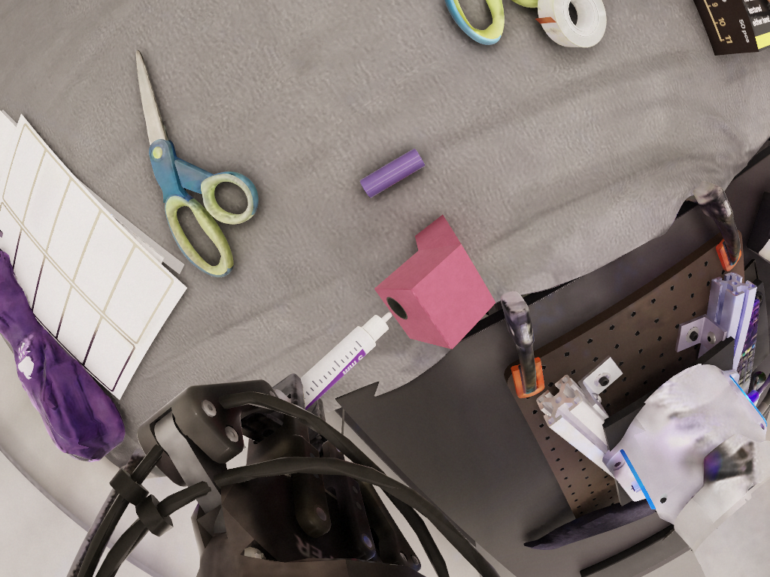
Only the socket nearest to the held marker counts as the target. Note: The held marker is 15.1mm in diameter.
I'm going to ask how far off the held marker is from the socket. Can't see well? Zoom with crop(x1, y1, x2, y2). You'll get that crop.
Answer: crop(320, 260, 440, 380)
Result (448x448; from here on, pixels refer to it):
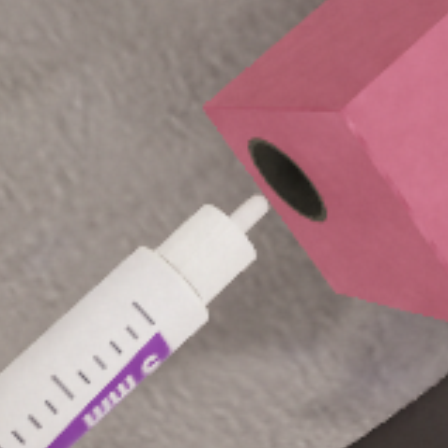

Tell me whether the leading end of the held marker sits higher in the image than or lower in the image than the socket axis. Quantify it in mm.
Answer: higher, 0.2 mm

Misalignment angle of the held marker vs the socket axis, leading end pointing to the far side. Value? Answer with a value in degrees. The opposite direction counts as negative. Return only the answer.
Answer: -1.3

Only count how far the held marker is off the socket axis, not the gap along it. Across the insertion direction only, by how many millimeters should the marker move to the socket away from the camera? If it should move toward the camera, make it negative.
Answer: +9.8 mm

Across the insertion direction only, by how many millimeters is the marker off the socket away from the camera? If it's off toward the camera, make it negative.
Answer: -9.8 mm

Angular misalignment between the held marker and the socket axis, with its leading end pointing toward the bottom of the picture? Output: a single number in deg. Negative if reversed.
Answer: -0.9
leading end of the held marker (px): (265, 198)
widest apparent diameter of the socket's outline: 97 px
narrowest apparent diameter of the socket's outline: 31 px
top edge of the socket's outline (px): (254, 144)
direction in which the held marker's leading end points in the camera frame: [0.70, -0.64, 0.31]
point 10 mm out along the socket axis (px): (243, 219)
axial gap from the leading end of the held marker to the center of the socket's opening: 8.0 mm
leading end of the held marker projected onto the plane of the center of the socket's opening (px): (301, 166)
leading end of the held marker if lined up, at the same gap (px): (252, 211)
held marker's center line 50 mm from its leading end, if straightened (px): (23, 414)
